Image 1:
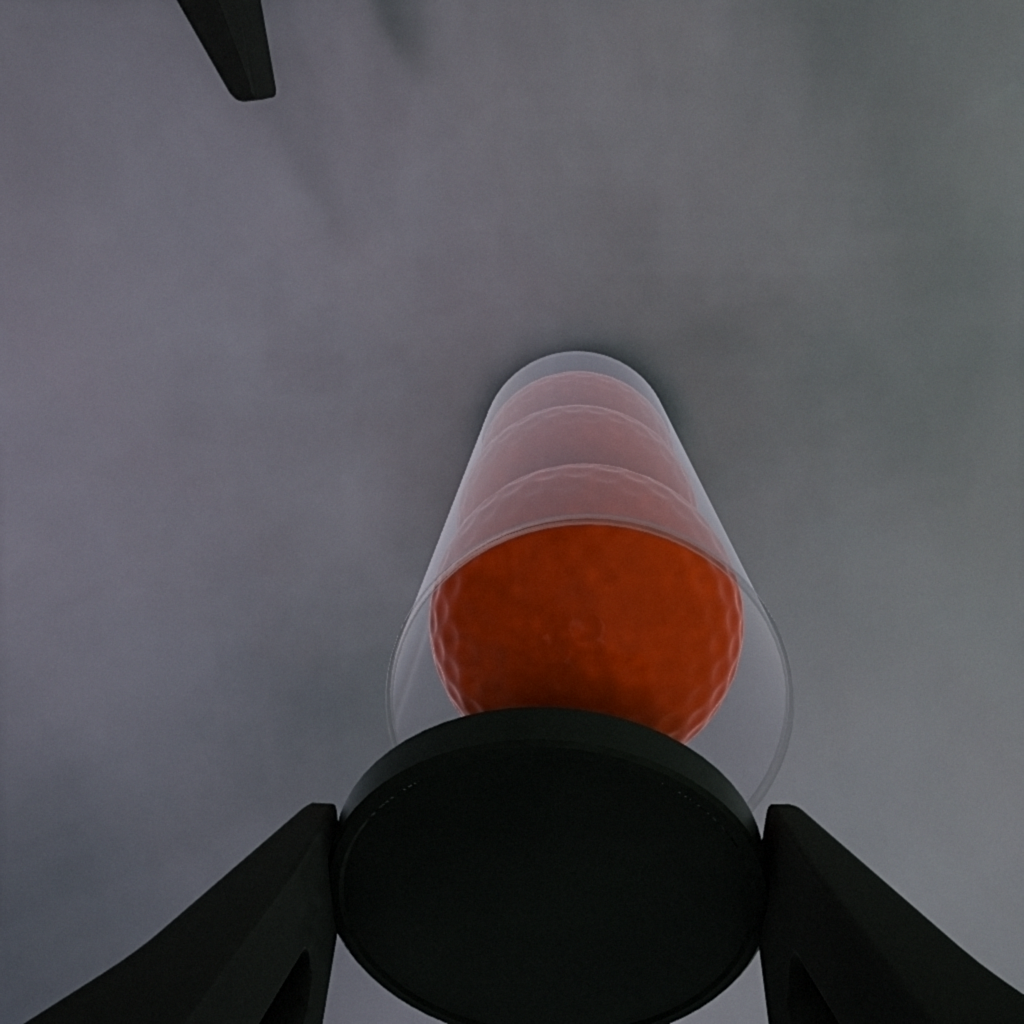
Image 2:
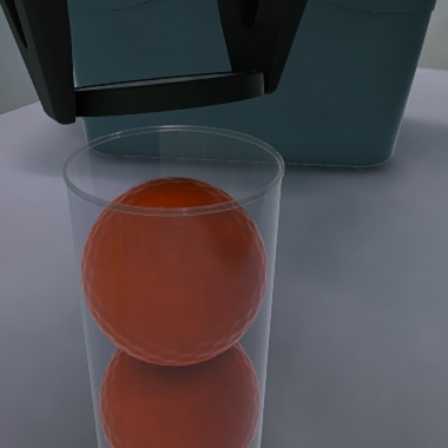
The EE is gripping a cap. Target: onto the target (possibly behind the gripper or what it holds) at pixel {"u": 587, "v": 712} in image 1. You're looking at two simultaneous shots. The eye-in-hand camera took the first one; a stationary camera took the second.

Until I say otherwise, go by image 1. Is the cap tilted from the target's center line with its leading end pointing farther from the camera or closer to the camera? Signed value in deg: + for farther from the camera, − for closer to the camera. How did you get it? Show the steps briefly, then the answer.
If it were straight, the cap would be seen about 37° from end-on
It's seen about 50° from end-on
Its tail end leans 50 - 37 = 13° farther from the camera, so its leading end points closer to the camera
Answer: -13
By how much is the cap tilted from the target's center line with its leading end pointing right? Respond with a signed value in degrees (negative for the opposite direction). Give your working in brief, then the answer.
Leading end at (546, 872)
10 mm back along its center line: (543, 951)
If it were straight, that would be at (544, 935)
The difference has a component of 1.3 px left
At about 9.91 px/mm, that's 1.3 / 9.91 = 0.1 mm
Its tail end leans asin(0.1 / 10) = 1° that way, so its leading end points right
Answer: 1
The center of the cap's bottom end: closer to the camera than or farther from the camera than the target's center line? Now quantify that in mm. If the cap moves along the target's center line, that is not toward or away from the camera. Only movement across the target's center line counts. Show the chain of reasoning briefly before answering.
Image 1: leading end at (546, 872), target at (587, 712)
Image 2: leading end at (161, 102), target at (173, 159)
Let g be the gap along the axis, d the offset away from image 1's camera, and s the offset to the right in image 1
s ≈ -4.6 mm
In image 1 it looks 17.1 mm out along the axis: 0.47 g + 0.88 d + 0.04 s = 17.1
In image 2 it looks 13.1 mm out along the axis: 0.93 g + 0.34 d - 0.16 s = 13.1
Solving: g = 7.6 mm, d = 15.6 mm
Answer: farther, 15.6 mm
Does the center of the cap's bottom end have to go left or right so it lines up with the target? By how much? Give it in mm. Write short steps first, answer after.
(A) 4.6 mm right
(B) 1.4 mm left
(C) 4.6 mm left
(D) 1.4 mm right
Leading end at (546, 872), target at (587, 712)
Gap along the axis ≈ 7.7 mm
Pushed straight on, it lands at (547, 830)
Its miss has a component of 40.0 px left
Scale that way ≈ 8.69 px/mm
Offset = 40.0 / 8.69 = 4.6 mm
Answer: A
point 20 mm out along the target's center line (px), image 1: (592, 815)
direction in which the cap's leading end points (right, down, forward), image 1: [0.06, -0.49, 0.87]
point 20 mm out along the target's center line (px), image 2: (171, 63)
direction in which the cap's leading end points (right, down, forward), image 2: [0.10, 0.96, 0.26]
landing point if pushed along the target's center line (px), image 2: (162, 134)
